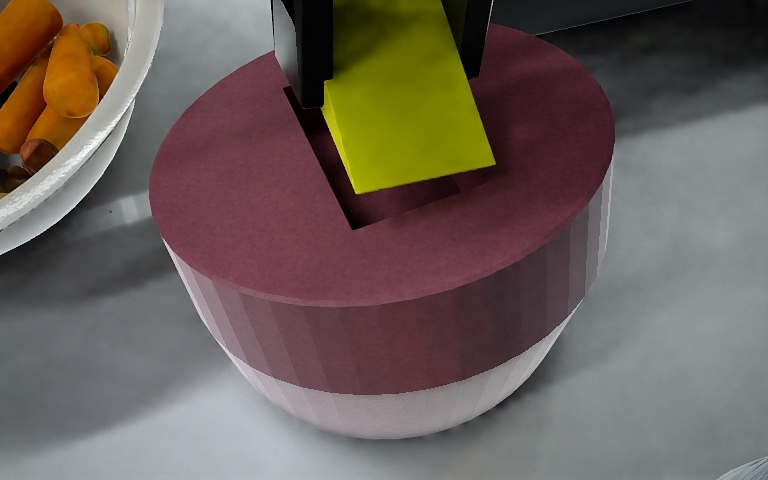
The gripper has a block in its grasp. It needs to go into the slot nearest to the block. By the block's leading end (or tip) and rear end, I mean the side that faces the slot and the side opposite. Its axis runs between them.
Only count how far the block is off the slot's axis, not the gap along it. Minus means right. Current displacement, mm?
-3.1 mm

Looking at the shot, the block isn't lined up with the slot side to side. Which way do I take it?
Left

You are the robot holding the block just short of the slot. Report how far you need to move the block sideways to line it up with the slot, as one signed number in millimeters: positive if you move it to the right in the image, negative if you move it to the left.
-3.1 mm

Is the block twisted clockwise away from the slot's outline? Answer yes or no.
Yes

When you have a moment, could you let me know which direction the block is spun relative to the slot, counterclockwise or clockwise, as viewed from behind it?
Clockwise

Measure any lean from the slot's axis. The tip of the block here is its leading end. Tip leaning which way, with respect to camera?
Away from the camera.

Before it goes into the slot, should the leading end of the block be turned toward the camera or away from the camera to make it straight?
toward

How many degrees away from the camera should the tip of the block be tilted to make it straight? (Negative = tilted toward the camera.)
-8°

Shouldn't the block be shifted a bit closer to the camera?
No

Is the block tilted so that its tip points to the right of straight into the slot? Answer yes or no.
no

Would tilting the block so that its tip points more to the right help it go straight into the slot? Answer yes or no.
yes
